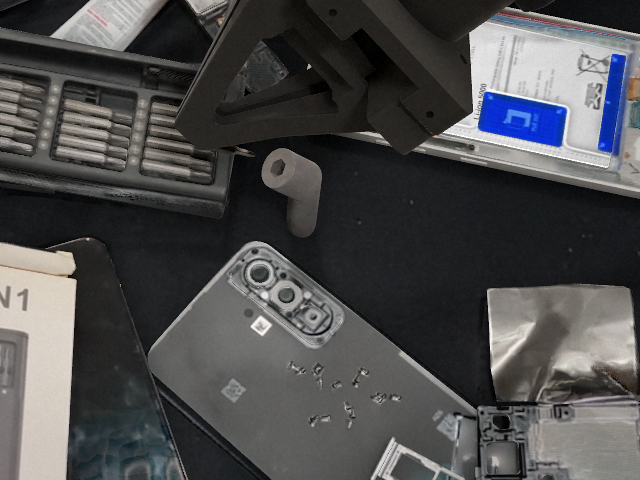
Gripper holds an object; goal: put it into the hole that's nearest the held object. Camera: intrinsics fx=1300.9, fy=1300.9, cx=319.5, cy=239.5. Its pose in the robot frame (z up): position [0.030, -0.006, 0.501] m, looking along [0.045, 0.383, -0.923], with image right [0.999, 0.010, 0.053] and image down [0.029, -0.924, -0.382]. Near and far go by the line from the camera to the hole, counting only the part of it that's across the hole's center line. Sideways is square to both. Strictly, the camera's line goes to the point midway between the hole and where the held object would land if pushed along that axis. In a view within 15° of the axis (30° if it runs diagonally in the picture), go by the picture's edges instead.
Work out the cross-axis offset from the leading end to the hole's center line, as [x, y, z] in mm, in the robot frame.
[-2.7, 1.9, -2.2]

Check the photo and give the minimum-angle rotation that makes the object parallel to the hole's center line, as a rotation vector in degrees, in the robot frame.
[0, 17, 1]

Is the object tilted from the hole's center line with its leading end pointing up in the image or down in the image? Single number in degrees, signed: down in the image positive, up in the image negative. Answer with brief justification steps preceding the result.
Leading end at (254, 155)
10 mm back along its center line: (231, 149)
If it were straight, that would be at (237, 146)
The difference has a component of 4.6 px down in the image
At about 2.74 px/mm, that's 4.6 / 2.74 = 1.7 mm
Its back end leans asin(1.7 / 10) = 10° that way, so its leading end points up in the image
So: -10

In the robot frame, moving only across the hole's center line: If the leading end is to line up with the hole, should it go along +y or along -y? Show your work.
Move down in the image ≈ 0.4 mm, along [-0.41, -0.82, -0.40]
Move farther from the camera ≈ 4.0 mm, along [-0.64, 0.57, -0.51]
y: 0.4 × -0.82 + 4.0 × 0.57 = 2.0 mm
So: +y

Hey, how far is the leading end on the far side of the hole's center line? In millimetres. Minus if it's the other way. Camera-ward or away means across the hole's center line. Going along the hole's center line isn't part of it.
-4.0

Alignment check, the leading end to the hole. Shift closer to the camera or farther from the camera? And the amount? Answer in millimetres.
4.0 mm farther

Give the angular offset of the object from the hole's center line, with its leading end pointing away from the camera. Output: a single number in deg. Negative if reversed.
-15

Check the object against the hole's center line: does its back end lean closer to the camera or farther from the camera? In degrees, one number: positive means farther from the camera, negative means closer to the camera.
15
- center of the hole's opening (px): (277, 168)
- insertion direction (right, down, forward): [0.60, 0.27, 0.75]
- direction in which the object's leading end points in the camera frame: [0.81, 0.19, 0.55]

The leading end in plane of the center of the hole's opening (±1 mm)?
no
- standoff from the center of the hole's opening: 18.0 mm
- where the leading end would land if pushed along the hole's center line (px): (284, 170)
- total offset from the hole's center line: 4.0 mm
